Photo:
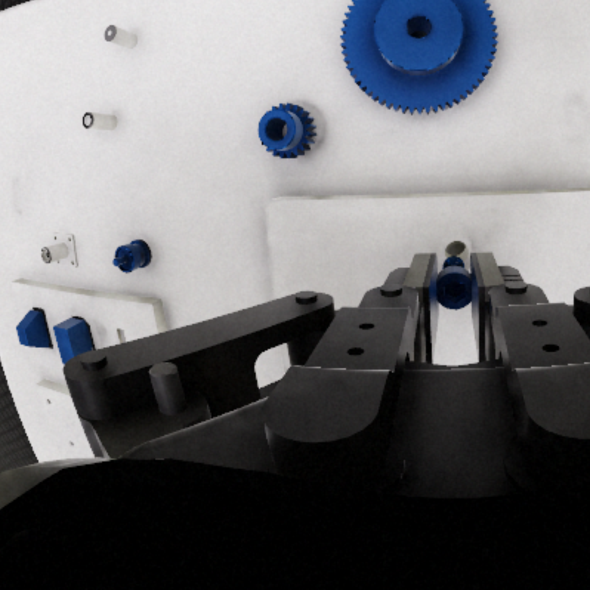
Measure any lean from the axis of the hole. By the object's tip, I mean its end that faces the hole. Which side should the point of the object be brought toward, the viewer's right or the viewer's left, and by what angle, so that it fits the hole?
The viewer's left, 3°
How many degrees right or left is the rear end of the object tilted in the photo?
3° left.
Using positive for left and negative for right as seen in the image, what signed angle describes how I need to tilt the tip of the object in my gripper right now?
3°
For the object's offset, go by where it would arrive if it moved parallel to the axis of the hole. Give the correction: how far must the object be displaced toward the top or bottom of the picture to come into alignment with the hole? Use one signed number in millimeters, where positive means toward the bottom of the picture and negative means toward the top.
-3.0 mm
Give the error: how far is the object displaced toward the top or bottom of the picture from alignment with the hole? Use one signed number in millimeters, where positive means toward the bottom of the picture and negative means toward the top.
+3.0 mm
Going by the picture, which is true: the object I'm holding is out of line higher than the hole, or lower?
lower
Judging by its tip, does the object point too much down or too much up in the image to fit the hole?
up
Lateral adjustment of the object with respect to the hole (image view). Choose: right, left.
Right
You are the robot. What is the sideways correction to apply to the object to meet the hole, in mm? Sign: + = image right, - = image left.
+1.8 mm
